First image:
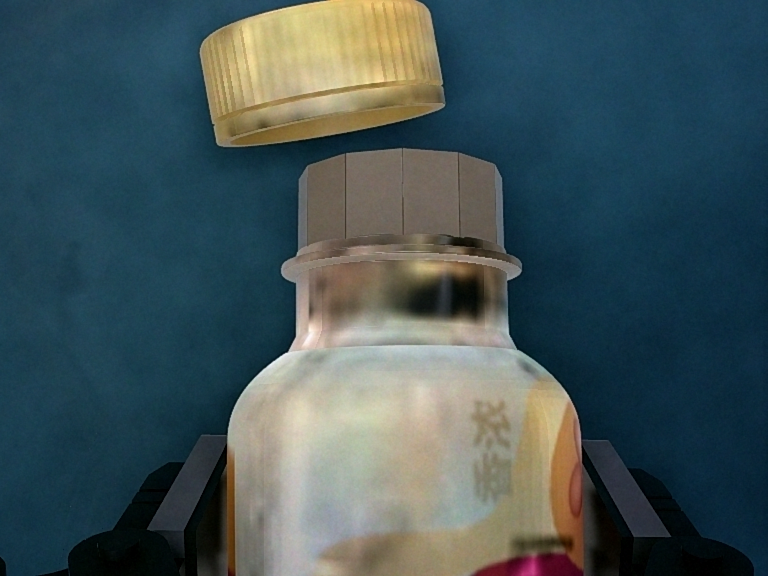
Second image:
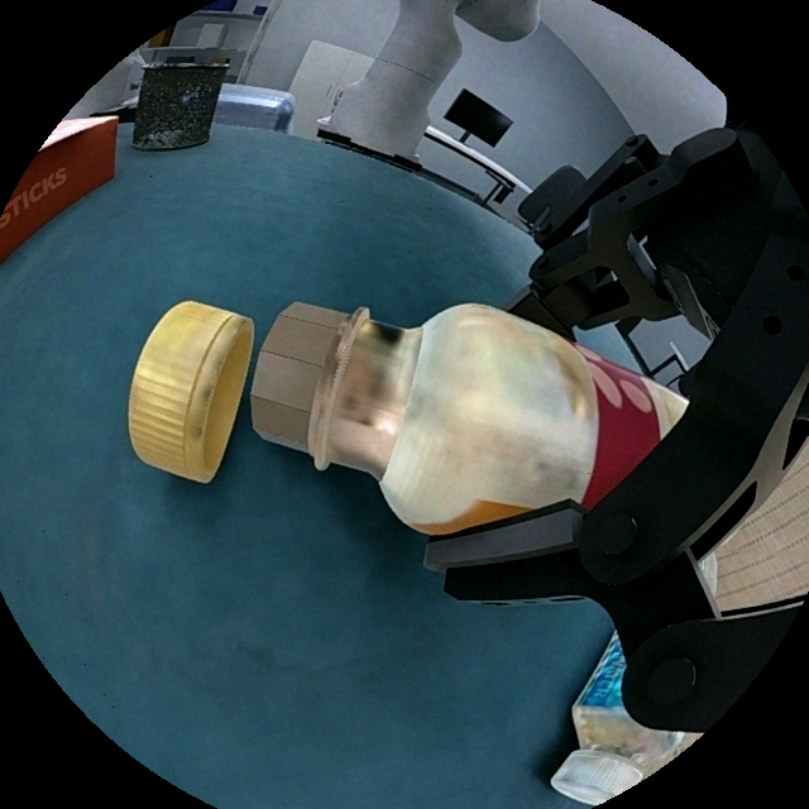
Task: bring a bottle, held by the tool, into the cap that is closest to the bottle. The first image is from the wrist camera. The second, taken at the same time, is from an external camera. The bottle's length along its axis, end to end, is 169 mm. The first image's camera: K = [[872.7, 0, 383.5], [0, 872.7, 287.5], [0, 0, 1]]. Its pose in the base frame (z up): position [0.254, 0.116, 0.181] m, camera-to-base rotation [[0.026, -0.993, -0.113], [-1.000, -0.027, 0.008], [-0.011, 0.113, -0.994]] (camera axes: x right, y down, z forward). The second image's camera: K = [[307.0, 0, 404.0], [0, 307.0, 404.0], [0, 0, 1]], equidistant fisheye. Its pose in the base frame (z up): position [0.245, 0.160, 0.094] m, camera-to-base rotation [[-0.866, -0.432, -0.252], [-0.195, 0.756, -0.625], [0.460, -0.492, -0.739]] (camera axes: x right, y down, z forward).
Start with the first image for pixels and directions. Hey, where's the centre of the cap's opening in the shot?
[332, 126]
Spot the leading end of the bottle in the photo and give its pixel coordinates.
[400, 178]
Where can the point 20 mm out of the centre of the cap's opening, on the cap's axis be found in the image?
[352, 240]
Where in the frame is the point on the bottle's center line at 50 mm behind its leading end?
[404, 481]
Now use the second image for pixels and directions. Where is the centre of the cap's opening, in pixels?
[228, 401]
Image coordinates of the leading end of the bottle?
[283, 370]
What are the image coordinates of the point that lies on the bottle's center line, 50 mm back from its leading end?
[479, 424]
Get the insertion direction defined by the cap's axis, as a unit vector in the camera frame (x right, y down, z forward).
[-0.89, -0.27, -0.37]
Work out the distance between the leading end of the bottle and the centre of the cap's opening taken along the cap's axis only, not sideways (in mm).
11.0 mm
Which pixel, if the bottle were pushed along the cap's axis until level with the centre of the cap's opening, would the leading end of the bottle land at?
[241, 358]
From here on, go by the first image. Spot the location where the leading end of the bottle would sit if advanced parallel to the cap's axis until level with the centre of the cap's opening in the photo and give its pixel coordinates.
[389, 114]
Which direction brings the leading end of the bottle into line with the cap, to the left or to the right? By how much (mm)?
Left, 9.9 mm
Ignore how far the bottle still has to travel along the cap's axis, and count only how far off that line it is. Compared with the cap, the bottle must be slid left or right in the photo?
Left
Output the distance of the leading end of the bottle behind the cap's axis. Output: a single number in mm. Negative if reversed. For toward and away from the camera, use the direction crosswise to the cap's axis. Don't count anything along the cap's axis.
-4.5
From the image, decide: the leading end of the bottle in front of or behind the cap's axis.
In front
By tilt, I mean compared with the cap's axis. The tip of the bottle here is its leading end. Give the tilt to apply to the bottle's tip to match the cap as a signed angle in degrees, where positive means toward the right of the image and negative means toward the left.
-9°
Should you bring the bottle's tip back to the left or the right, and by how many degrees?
The left, 9°
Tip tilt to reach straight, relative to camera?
15° toward the camera.
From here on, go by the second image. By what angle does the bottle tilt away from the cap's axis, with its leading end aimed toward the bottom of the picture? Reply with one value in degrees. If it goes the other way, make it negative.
0
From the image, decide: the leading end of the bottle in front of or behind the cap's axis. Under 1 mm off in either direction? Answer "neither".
Behind
